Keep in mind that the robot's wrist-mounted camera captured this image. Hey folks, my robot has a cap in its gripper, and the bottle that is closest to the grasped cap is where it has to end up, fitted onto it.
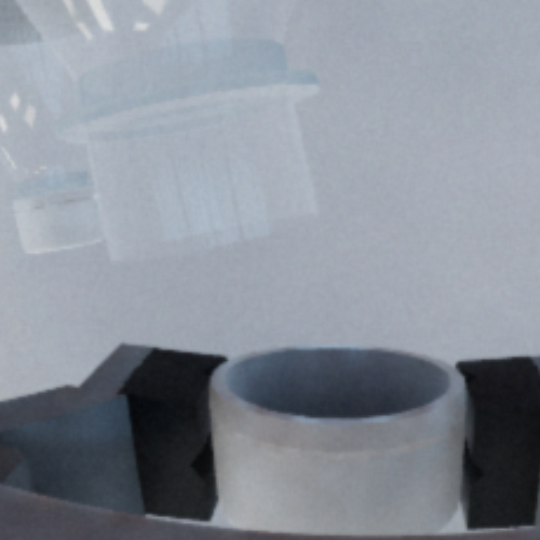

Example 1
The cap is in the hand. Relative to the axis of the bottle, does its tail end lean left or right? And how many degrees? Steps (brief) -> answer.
Leading end at [337, 377]
10 mm back along its center line: [338, 449]
If it were straight, that would be at [358, 447]
The difference has a component of 19.6 px left
At about 7.98 px/mm, that's 19.6 / 7.98 = 2.5 mm
Its tail end leans asin(2.5 / 10) = 14° that way, so its leading end points right
So: 14° left
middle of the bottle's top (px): [189, 120]
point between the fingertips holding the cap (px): [342, 401]
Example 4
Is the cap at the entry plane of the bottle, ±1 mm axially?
no
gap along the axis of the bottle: 34.8 mm
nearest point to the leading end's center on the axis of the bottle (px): [257, 393]
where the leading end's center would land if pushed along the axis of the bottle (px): [269, 102]
